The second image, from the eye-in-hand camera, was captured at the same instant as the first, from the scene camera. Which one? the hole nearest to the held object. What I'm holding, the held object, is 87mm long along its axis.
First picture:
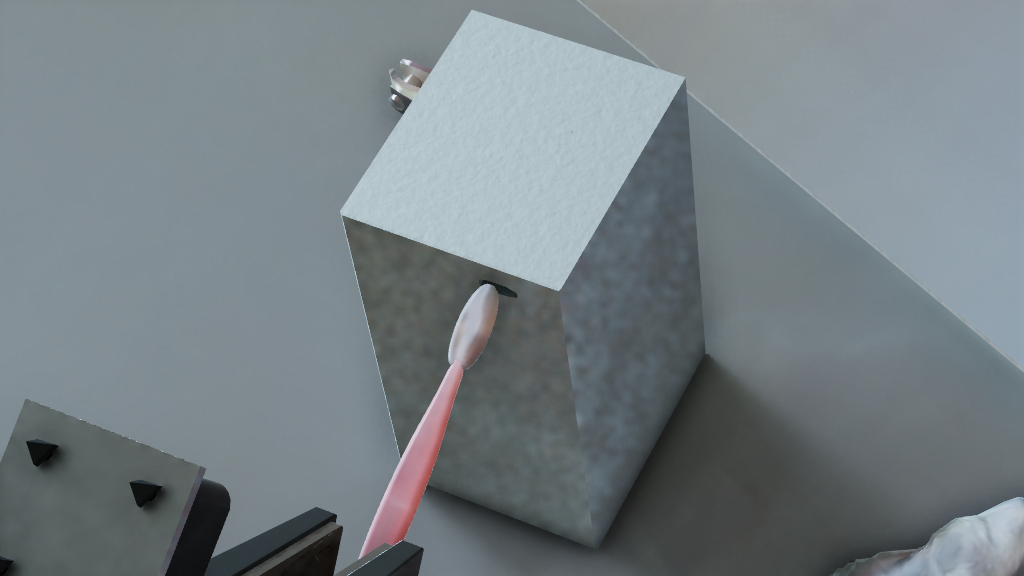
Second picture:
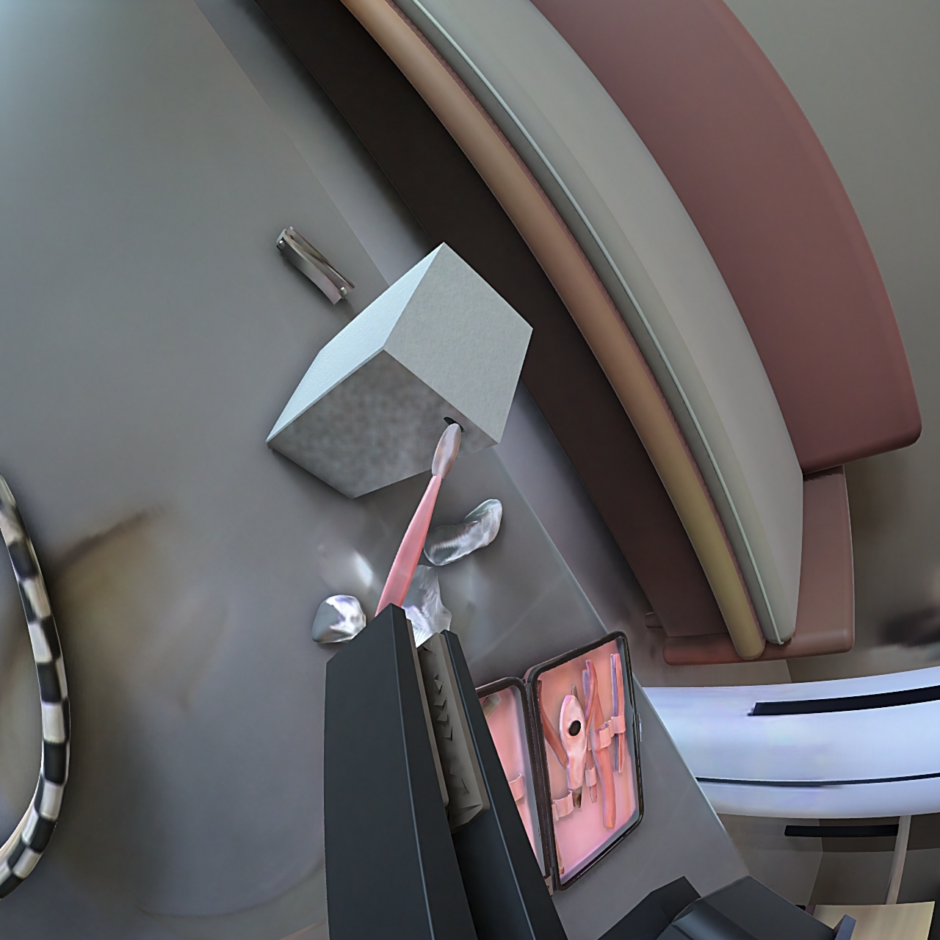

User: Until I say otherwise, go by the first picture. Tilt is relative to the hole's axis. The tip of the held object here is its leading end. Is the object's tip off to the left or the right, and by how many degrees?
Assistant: The left, 8°

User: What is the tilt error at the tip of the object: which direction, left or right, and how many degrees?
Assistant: Left, 8°

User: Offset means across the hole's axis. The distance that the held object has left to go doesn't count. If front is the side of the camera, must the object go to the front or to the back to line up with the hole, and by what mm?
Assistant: To the back, 2 mm.

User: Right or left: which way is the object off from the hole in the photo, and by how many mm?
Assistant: Left, 1 mm

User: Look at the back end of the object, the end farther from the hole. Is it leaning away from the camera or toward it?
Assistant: Away
